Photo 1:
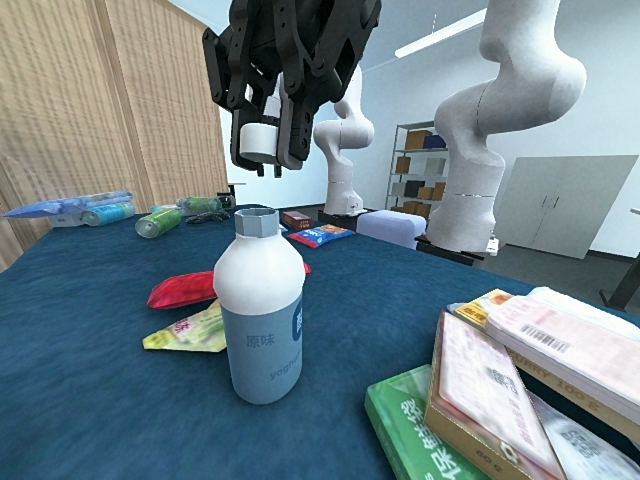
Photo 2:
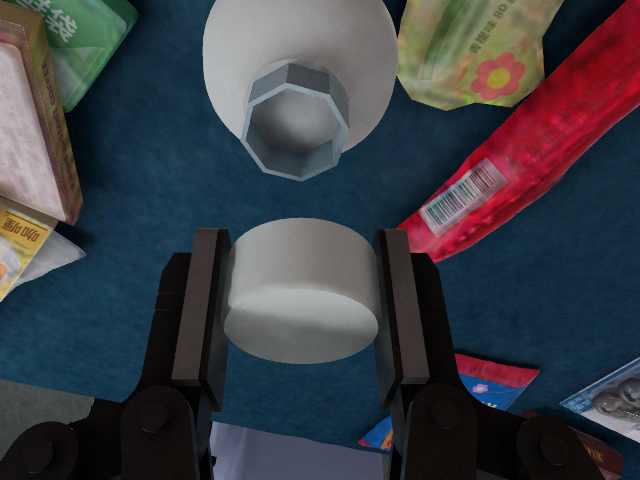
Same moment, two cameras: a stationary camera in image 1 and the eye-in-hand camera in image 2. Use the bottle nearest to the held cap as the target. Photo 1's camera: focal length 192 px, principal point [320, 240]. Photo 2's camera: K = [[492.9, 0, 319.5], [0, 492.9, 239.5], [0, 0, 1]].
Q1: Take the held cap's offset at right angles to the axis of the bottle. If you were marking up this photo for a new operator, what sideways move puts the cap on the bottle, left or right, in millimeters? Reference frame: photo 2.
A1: Left, 4.5 mm

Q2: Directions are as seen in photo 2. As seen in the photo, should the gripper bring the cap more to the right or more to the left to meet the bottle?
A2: It should bring it more to the left.

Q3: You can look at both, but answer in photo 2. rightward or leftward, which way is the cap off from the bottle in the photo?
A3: rightward

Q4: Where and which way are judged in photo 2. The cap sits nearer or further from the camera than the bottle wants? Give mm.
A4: Further, 16.0 mm.

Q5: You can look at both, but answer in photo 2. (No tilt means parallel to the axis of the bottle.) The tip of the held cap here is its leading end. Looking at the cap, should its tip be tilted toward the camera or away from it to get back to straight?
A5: away

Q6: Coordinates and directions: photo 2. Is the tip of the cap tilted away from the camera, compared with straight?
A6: No
